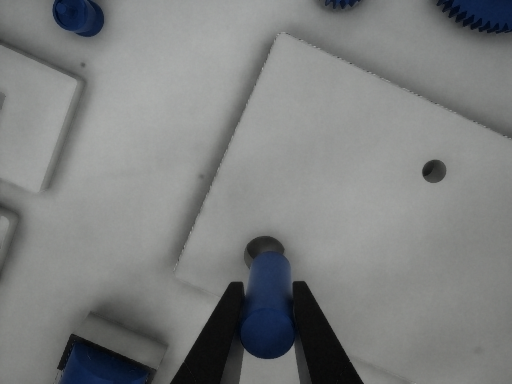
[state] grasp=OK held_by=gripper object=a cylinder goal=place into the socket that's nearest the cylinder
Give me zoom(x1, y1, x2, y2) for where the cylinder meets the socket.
zoom(210, 220, 350, 360)
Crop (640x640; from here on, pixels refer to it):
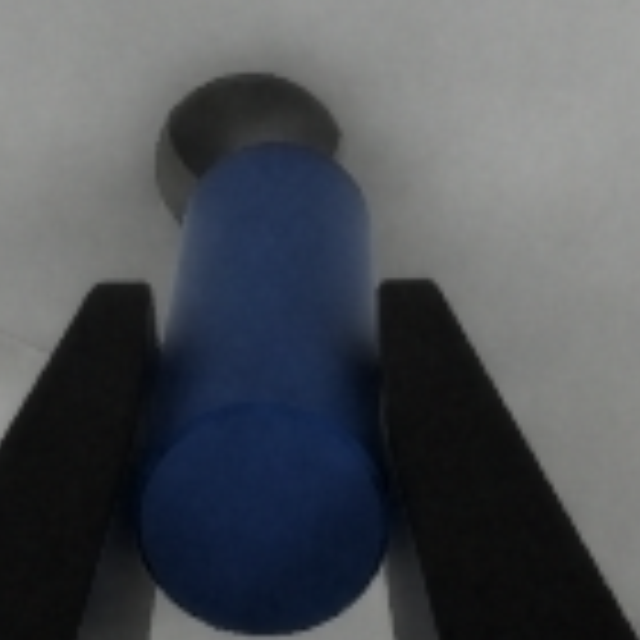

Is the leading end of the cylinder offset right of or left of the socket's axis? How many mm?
2.6 mm right

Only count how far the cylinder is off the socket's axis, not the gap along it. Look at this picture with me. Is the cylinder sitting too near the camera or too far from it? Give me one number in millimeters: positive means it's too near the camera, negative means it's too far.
-3.5 mm

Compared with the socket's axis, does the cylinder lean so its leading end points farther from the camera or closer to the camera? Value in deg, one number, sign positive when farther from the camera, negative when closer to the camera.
+0.6

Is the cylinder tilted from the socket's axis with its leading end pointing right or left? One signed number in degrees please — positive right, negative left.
+0.2
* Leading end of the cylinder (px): (277, 228)
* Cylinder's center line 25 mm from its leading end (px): (271, 350)
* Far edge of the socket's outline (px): (245, 255)
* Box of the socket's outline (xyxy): [156, 73, 346, 254]
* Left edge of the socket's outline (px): (155, 158)
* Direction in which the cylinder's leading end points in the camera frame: [0.05, -0.19, 0.98]
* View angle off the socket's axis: 19.9°
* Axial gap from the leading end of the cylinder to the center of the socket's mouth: 5.6 mm
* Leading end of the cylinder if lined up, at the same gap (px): (249, 187)
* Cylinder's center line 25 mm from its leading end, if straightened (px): (272, 354)
